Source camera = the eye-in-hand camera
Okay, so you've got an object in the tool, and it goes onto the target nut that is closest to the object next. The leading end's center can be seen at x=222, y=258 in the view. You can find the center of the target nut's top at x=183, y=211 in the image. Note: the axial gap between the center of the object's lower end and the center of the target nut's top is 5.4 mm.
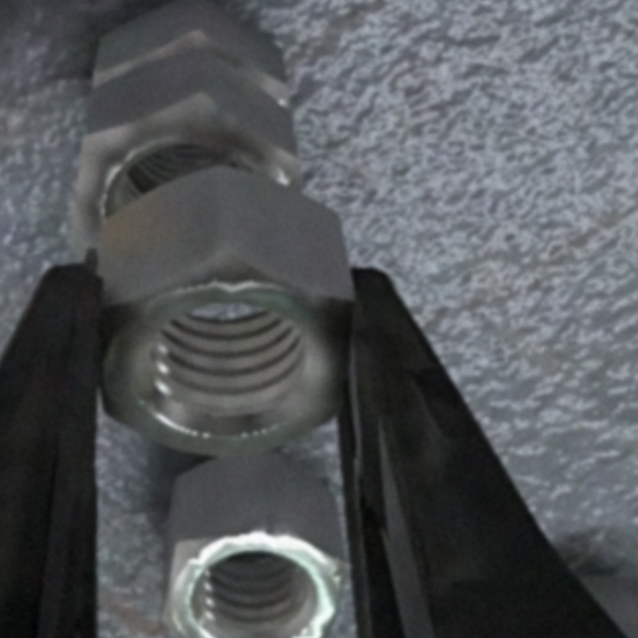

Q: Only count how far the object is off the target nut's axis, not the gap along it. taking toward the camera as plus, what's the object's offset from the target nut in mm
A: -1.8 mm

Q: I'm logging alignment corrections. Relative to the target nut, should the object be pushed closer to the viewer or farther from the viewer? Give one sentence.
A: It should be pushed closer to the viewer.

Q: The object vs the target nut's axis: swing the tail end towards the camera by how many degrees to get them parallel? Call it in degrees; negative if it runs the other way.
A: 10

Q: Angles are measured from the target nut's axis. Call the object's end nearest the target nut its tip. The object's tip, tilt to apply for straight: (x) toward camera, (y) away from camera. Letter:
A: y

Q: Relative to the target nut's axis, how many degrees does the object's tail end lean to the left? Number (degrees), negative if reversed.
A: 0
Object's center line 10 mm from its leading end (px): x=225, y=344
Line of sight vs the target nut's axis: 34°
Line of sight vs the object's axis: 47°
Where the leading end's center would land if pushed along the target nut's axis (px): x=220, y=225
